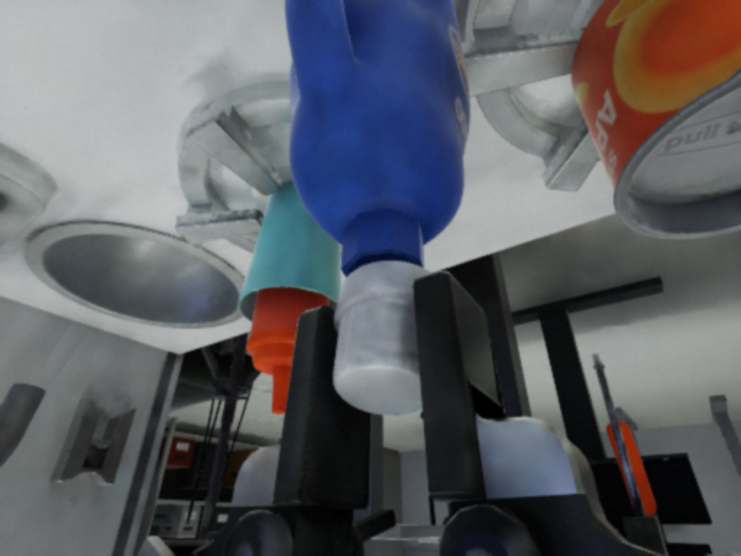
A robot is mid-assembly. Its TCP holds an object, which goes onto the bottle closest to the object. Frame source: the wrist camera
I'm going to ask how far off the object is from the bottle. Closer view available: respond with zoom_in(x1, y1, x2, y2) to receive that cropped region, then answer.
zoom_in(260, 200, 530, 470)
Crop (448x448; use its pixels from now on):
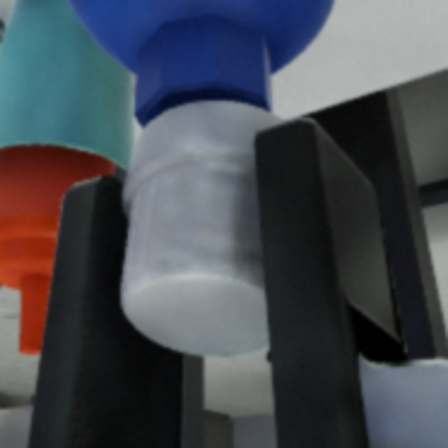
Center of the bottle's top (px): [205, 121]
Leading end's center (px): [222, 166]
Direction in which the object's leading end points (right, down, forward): [0.14, -0.68, 0.72]
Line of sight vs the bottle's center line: 58 degrees
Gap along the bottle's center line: 0.6 cm
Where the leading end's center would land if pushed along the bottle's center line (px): [221, 127]
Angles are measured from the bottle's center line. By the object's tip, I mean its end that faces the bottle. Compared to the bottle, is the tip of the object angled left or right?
Right.
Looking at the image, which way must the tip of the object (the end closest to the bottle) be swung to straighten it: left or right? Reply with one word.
left
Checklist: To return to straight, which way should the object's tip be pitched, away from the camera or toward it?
The tip should be pitched 16° toward the camera.
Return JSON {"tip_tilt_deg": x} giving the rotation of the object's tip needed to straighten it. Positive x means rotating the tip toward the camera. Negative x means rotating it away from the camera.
{"tip_tilt_deg": 16}
